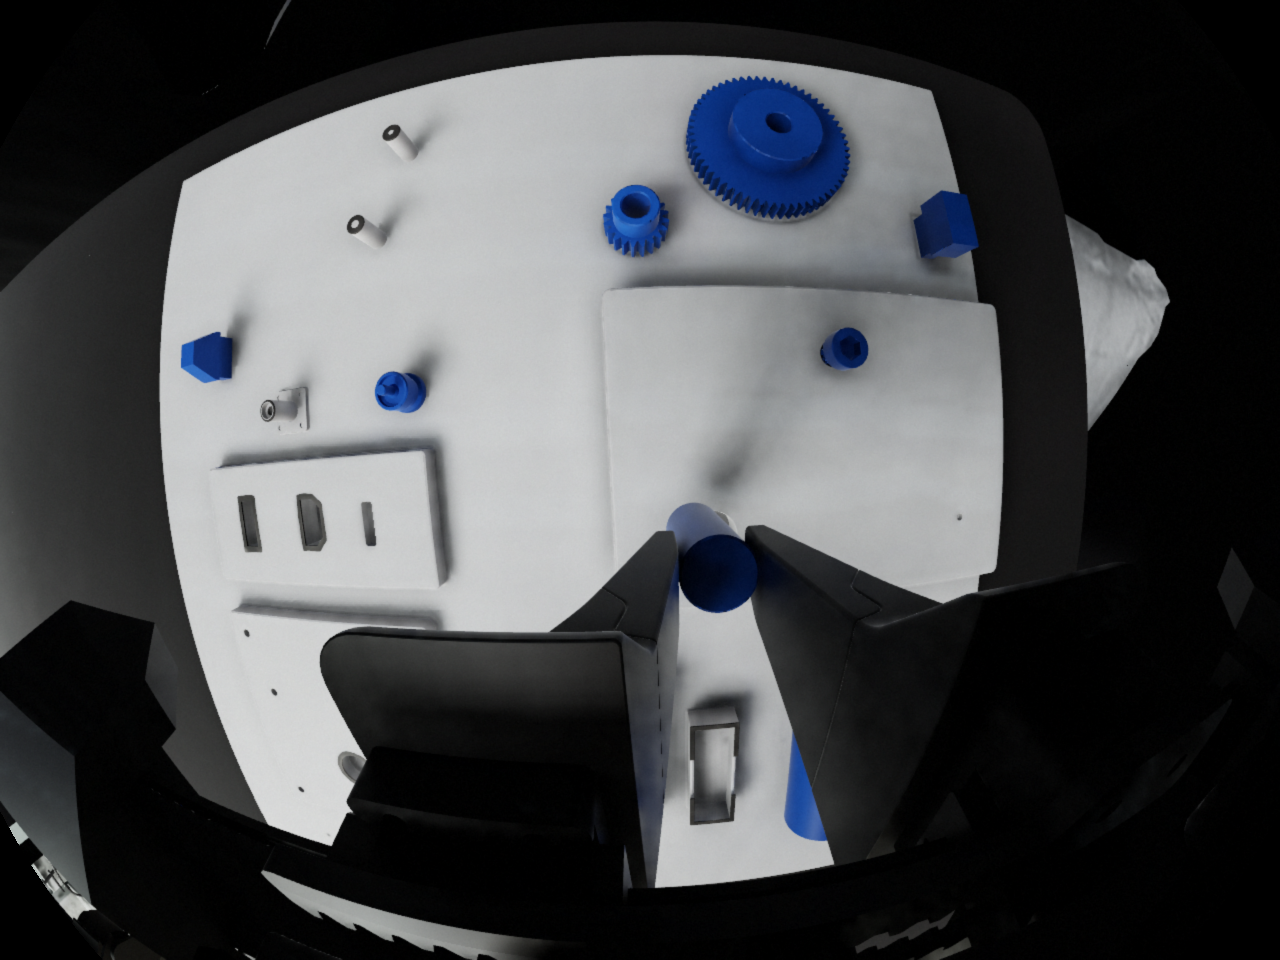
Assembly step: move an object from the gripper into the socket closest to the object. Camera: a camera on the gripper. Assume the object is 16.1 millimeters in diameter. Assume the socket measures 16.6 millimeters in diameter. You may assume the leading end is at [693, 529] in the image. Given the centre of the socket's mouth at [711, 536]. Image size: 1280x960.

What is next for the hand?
Shift the object 7.5 mm right and 5.3 mm down in the image. Then guide it straight in.
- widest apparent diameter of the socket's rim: 52 px
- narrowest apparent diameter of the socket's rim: 49 px
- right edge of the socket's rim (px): [737, 536]
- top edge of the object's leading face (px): [693, 502]
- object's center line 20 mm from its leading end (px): [701, 543]
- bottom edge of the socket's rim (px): [710, 561]
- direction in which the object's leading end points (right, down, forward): [0.00, -0.08, 1.00]
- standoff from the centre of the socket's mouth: 13.5 mm
